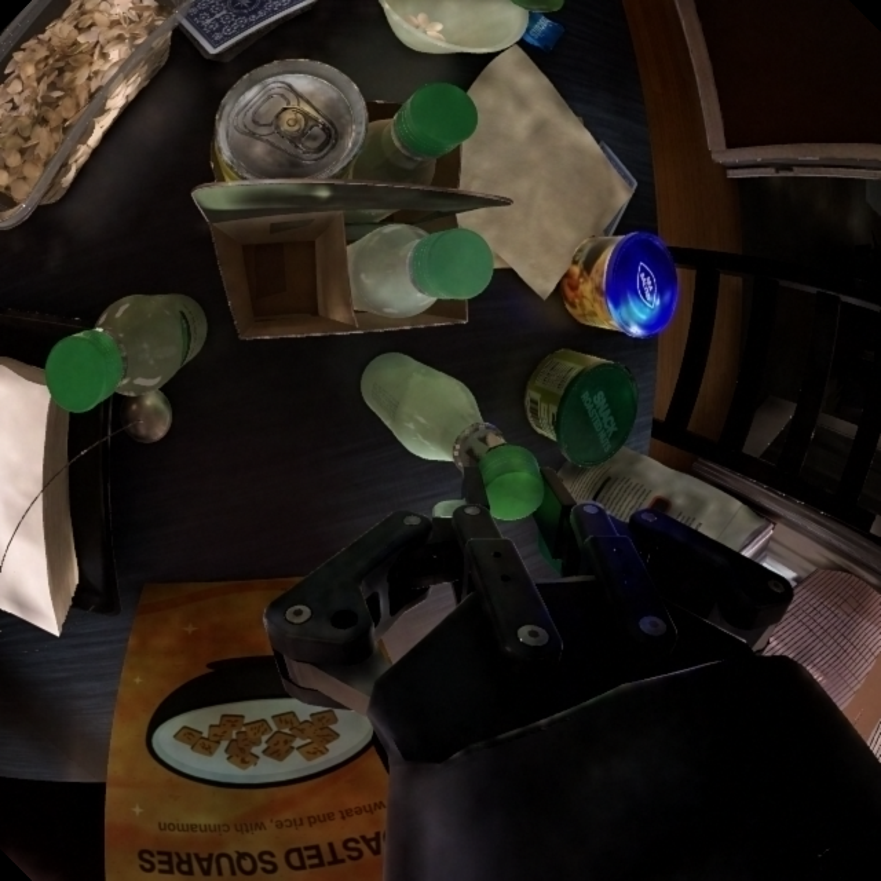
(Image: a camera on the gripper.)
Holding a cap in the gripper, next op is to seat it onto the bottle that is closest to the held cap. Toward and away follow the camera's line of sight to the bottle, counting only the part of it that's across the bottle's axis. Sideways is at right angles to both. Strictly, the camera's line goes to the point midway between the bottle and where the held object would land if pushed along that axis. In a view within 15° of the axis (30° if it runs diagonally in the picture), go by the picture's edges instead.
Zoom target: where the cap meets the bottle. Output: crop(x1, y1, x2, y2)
crop(460, 370, 600, 510)
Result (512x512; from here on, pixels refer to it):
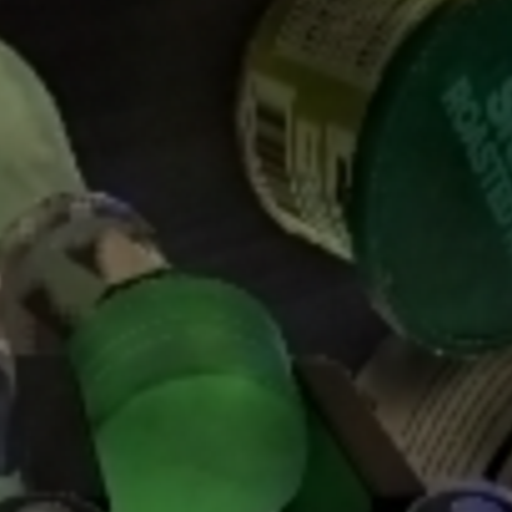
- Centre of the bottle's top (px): (145, 349)
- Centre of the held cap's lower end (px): (169, 364)
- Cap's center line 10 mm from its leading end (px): (183, 418)
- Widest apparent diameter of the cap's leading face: 223 px
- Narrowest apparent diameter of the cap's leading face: 179 px
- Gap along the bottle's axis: 5.3 mm
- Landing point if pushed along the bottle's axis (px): (145, 346)
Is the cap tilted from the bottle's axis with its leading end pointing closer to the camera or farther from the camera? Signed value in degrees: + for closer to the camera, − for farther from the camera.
-10
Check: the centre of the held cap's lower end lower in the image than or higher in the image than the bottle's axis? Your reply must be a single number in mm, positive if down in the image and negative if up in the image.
-0.4
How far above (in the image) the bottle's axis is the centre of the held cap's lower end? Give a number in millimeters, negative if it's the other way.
0.4
